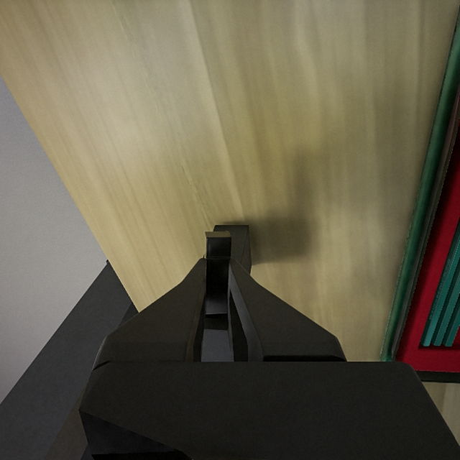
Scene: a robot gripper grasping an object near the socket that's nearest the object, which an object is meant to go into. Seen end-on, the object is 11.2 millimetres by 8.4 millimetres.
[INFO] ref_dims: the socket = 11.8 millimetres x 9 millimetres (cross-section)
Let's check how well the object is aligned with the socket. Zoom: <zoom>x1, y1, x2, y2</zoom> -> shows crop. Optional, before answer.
<zoom>170, 230, 290, 350</zoom>
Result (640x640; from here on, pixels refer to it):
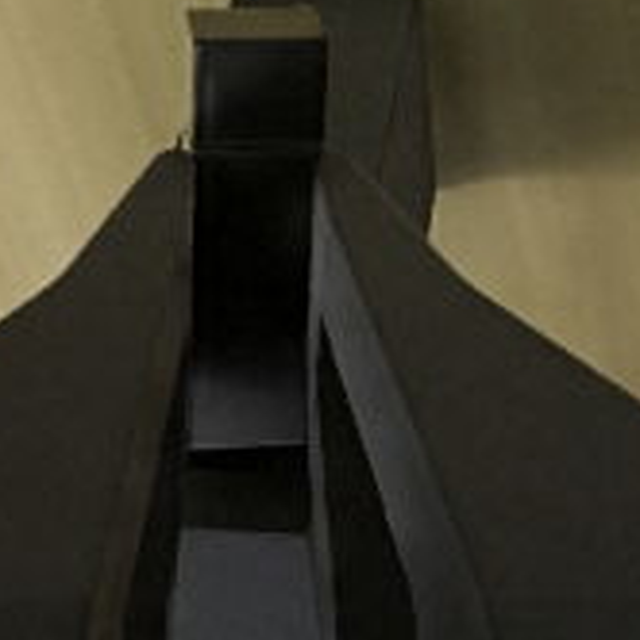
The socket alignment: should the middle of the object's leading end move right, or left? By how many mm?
left, 4.1 mm
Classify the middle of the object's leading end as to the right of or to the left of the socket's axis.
right
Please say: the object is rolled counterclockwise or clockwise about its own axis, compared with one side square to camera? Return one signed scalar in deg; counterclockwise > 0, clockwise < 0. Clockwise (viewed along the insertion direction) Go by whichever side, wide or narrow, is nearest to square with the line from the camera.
7
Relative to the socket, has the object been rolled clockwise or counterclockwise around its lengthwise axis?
counterclockwise
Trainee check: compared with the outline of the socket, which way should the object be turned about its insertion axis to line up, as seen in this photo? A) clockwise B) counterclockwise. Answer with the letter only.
A
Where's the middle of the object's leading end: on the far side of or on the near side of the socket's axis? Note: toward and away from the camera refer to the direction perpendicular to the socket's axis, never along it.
near side
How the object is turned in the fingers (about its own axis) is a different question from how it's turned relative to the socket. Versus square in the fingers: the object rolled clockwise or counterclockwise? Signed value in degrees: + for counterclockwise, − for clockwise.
6
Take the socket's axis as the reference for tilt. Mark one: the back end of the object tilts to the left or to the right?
right
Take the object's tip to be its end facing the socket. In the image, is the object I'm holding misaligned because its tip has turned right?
No
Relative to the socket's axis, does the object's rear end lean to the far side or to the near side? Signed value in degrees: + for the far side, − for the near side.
11
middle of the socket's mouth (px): (199, 432)
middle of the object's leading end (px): (243, 423)
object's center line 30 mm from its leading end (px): (253, 117)
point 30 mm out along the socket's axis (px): (154, 176)
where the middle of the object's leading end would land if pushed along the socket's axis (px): (248, 452)
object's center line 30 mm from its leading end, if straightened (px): (202, 157)
